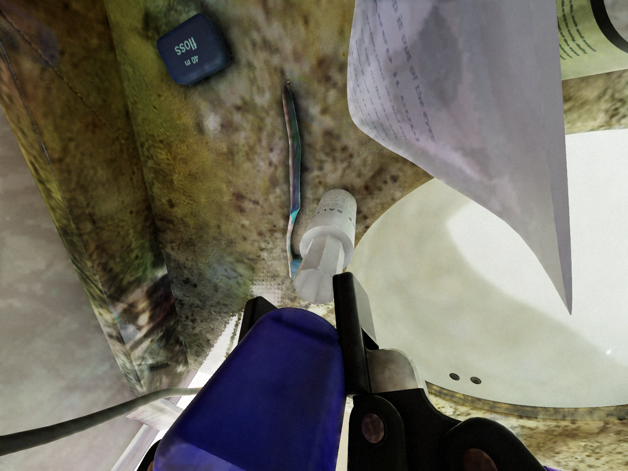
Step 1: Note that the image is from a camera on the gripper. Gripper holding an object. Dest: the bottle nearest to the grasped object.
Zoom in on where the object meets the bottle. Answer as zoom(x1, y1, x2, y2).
zoom(170, 151, 490, 471)
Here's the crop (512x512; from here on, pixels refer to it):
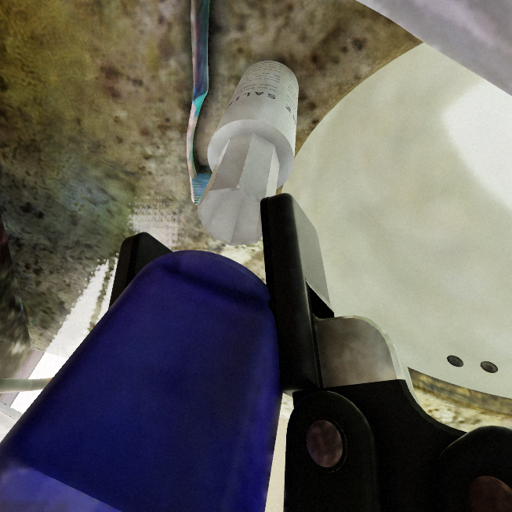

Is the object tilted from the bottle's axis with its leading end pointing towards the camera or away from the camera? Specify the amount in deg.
Away, 13°

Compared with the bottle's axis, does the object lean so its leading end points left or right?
Right

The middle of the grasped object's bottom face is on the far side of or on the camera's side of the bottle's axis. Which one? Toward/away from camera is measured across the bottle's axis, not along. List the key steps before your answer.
Leading end at (203, 327), bottle at (233, 217)
Gap along the axis ≈ 42.4 mm
Pushed straight on, it lands at (237, 201)
Its miss has a component of 16.7 px towards the camera
Scale that way ≈ 2.54 px/mm
Offset = 16.7 / 2.54 = 6.6 mm
=> Camera's side

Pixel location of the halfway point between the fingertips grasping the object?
(218, 230)

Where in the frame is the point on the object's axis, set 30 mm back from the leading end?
(131, 490)
